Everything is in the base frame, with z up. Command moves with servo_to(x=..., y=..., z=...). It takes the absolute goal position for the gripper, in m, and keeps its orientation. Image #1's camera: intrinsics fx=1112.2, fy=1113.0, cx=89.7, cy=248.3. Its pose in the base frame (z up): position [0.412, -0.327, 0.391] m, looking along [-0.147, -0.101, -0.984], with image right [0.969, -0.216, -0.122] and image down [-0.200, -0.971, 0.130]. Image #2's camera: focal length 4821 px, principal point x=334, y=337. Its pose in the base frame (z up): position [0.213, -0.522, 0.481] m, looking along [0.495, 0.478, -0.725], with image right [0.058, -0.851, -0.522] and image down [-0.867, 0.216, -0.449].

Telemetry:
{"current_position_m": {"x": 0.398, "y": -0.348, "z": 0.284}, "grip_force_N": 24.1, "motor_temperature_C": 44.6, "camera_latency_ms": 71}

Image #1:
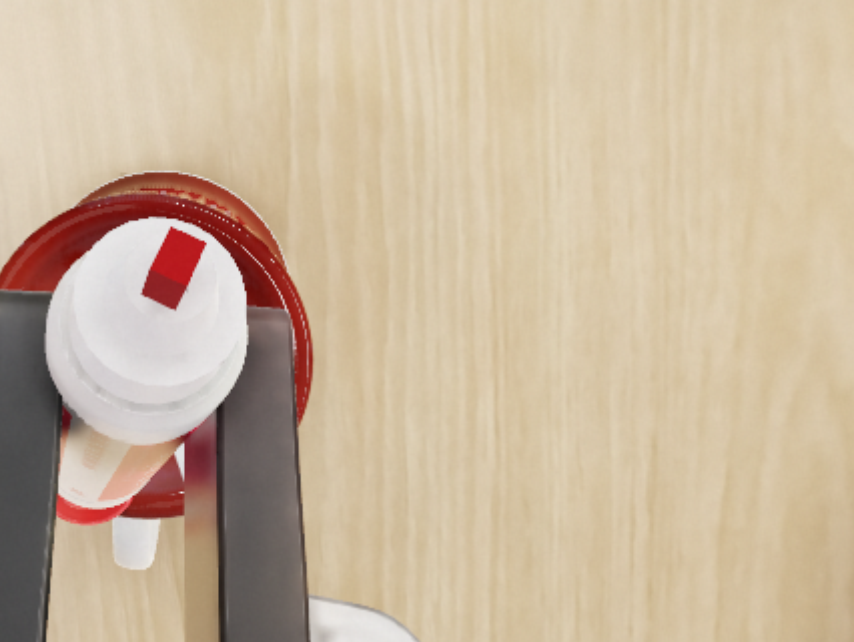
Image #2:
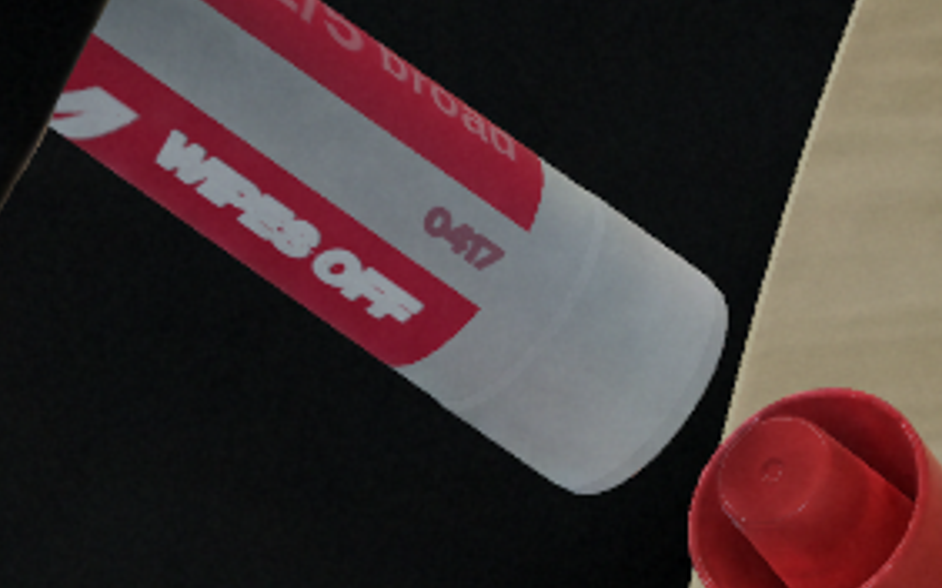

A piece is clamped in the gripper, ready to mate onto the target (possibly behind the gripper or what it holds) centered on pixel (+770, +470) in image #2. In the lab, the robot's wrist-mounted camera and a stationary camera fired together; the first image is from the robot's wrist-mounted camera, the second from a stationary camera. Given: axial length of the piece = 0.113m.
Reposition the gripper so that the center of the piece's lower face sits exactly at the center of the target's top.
servo_to(x=0.393, y=-0.355, z=0.278)
